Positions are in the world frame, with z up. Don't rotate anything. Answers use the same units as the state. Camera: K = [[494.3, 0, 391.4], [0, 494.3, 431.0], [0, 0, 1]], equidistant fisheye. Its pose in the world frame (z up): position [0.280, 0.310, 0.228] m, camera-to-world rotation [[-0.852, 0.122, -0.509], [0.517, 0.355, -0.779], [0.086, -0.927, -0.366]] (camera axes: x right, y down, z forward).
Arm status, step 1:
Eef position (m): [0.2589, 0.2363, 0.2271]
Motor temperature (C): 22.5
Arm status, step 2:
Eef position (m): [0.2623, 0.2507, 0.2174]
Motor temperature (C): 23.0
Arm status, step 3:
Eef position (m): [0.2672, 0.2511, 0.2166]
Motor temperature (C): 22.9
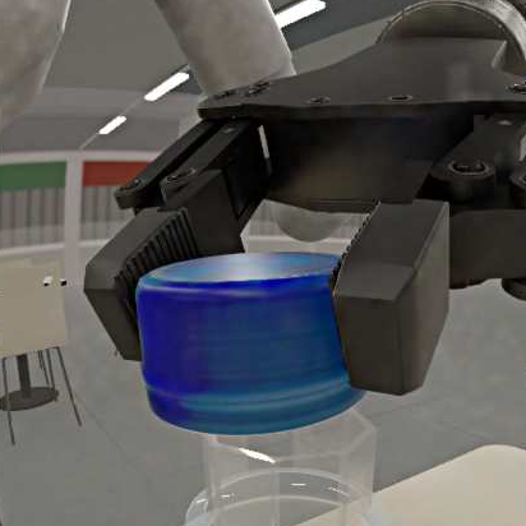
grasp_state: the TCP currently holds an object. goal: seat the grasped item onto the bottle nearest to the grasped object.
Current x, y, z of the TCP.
[0.2672, 0.2511, 0.2166]

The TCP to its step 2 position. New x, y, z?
[0.2623, 0.2507, 0.2174]

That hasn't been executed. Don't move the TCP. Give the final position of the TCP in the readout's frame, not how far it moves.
[0.2672, 0.2511, 0.2166]

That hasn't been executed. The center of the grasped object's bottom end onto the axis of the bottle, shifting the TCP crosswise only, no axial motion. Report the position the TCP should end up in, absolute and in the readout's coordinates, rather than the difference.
[0.2632, 0.2521, 0.2166]
